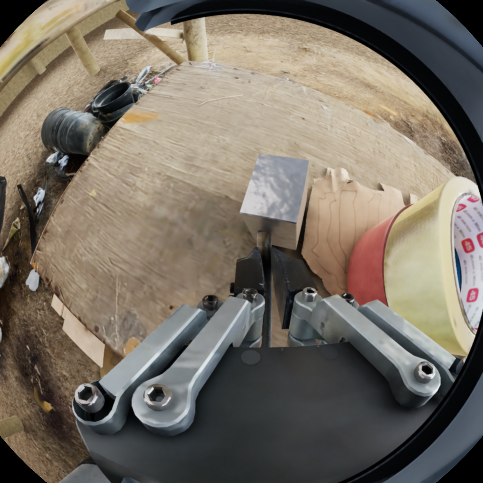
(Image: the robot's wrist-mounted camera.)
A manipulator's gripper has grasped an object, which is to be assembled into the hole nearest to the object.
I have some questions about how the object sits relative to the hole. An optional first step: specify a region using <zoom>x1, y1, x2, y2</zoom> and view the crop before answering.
<zoom>210, 190, 310, 290</zoom>
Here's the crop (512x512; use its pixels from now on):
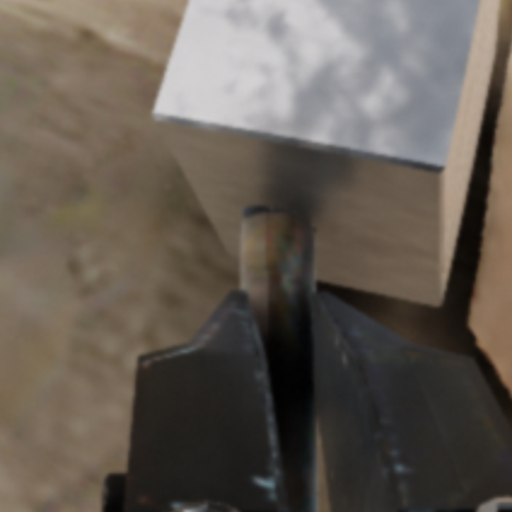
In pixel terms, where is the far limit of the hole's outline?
(275, 232)
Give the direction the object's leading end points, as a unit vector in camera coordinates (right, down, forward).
[0.02, -0.97, 0.26]
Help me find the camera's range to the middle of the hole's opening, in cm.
14.2 cm
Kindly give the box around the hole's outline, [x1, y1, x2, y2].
[241, 205, 315, 236]
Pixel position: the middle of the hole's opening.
(278, 221)
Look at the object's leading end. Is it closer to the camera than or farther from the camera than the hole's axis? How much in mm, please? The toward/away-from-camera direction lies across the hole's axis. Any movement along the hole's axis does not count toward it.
Closer, 5 mm
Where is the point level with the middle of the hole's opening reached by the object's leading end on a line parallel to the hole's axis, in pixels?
(279, 208)
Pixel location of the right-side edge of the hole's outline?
(315, 231)
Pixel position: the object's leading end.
(277, 214)
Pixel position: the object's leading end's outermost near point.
(280, 203)
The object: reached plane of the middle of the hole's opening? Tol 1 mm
Yes
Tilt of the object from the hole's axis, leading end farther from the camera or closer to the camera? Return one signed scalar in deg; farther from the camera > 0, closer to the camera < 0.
0
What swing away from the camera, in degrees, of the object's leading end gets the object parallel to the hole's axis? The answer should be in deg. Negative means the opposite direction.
0
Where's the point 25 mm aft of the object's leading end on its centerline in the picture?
(278, 414)
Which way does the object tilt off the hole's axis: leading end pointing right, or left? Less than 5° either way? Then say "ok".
Left
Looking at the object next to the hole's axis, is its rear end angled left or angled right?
Right
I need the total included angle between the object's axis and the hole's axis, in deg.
15°
